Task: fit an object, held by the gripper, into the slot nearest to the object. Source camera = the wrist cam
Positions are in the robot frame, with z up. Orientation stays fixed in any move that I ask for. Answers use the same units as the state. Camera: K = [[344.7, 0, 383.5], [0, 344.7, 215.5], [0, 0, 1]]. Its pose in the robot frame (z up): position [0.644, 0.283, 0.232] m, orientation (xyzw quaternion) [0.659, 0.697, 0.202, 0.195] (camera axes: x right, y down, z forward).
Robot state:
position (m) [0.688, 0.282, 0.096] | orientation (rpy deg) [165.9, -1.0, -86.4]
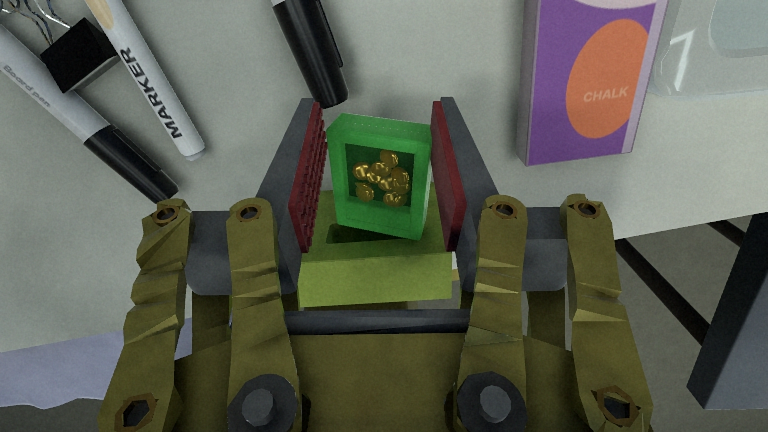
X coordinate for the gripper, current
0.688
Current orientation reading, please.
[165.9, -1.0, -86.4]
